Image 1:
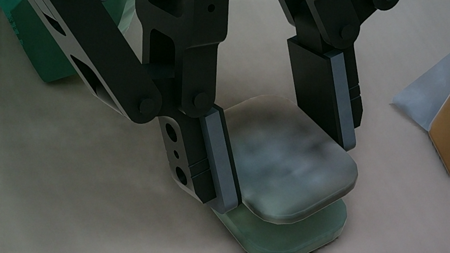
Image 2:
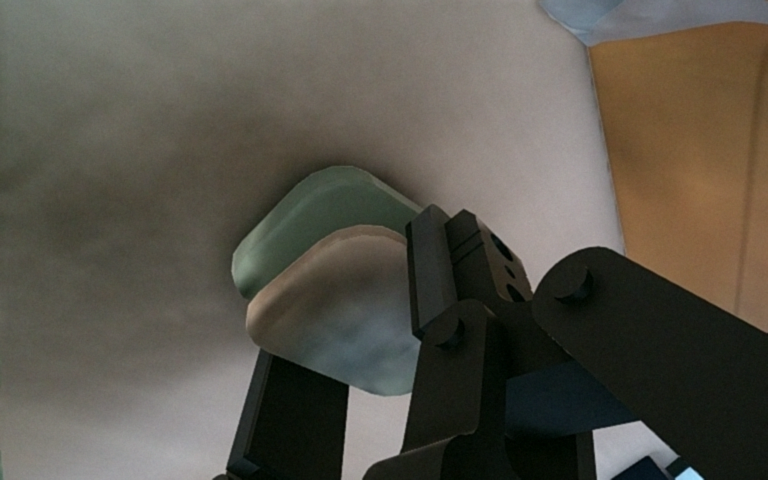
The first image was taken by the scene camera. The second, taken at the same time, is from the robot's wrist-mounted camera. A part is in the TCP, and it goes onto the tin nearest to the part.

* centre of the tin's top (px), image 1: (268, 184)
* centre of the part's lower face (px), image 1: (274, 160)
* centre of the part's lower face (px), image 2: (379, 315)
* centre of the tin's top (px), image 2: (360, 271)
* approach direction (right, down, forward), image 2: [-0.35, -0.67, 0.65]
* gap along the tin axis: 13.0 mm
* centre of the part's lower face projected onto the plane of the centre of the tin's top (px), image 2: (360, 273)
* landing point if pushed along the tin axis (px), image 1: (268, 186)

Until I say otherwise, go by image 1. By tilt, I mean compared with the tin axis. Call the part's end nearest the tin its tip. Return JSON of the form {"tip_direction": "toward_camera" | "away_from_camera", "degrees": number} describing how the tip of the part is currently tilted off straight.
{"tip_direction": "toward_camera", "degrees": 2}

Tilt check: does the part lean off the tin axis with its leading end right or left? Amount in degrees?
right, 10°

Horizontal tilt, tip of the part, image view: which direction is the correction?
Left

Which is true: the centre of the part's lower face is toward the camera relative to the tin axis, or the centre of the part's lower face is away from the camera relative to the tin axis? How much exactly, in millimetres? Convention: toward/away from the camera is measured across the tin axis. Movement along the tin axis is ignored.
toward, 0.7 mm

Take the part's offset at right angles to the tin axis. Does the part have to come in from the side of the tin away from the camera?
No

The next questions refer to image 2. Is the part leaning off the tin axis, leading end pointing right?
yes

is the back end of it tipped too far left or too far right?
left
